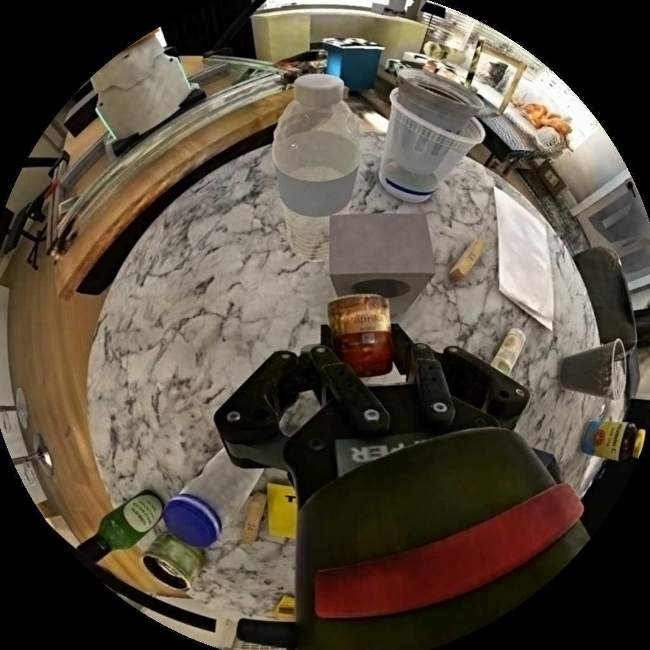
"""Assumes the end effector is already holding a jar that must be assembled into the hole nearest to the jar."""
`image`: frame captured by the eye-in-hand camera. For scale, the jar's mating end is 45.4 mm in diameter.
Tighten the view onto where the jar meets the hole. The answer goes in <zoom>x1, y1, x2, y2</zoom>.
<zoom>230, 230, 440, 440</zoom>
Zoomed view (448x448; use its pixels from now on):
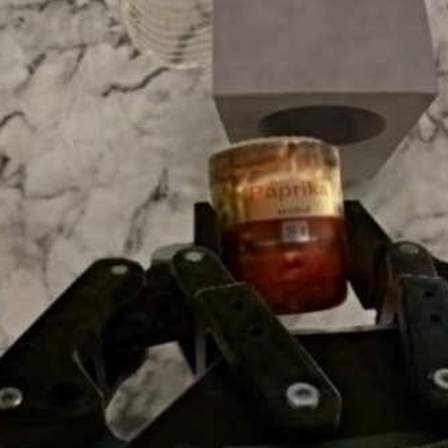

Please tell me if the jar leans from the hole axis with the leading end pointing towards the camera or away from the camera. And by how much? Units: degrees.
2.6 degrees towards

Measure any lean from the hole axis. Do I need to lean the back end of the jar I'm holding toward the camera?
Yes.

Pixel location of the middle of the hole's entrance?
(321, 128)

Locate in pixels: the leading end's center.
(271, 148)

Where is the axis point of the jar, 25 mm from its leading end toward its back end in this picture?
(278, 221)

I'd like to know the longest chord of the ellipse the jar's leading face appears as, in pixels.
113

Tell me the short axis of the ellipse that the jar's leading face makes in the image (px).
26

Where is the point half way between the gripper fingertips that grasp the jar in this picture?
(274, 225)

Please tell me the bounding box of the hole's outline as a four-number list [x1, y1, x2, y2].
[254, 105, 387, 146]

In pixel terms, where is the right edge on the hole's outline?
(387, 127)

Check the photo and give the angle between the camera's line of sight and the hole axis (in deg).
72.2

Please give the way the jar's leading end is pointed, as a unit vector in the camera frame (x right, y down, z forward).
[-0.07, -0.99, 0.13]

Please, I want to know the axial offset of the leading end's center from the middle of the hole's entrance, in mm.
7.2

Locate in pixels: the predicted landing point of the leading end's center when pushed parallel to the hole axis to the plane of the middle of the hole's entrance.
(271, 128)

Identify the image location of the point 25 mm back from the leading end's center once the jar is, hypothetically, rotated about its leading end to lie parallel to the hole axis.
(272, 221)

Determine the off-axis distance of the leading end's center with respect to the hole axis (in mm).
17.4
